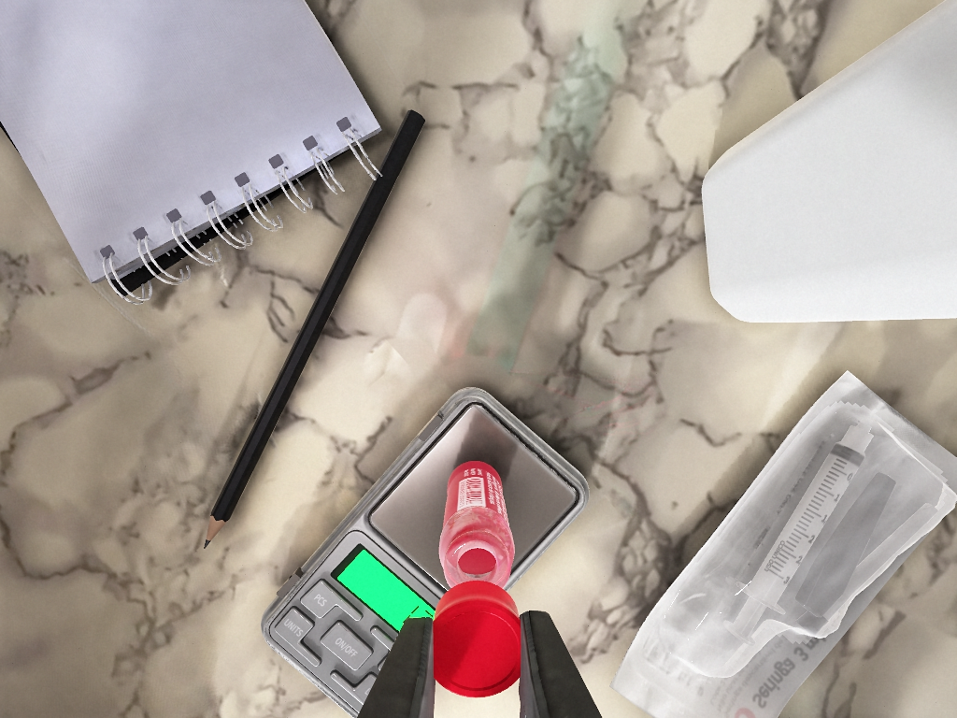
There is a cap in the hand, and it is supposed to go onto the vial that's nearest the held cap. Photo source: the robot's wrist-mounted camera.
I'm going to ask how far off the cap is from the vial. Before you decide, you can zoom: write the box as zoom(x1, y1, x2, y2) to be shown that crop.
zoom(380, 460, 600, 680)
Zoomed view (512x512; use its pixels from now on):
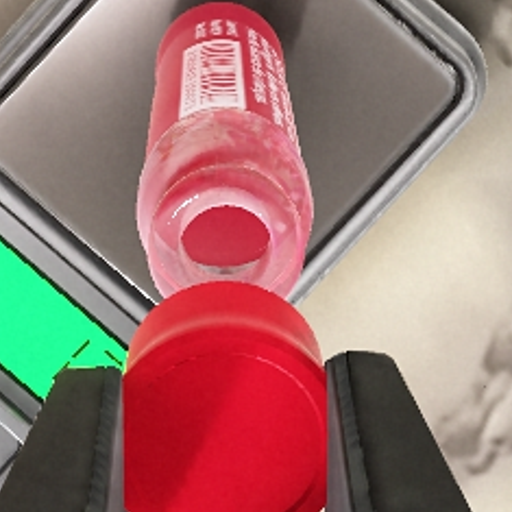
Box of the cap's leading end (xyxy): [125, 278, 322, 461]
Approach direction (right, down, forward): [-0.02, -0.07, 1.00]
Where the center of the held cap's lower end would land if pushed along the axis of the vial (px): (221, 251)
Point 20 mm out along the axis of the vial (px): (230, 368)
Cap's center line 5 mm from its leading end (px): (224, 411)
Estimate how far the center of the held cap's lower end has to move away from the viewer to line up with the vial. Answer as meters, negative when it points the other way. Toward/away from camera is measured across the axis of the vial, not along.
0.0002
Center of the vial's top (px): (226, 253)
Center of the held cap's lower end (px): (224, 370)
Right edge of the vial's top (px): (306, 250)
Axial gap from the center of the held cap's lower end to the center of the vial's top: 0.0207 m
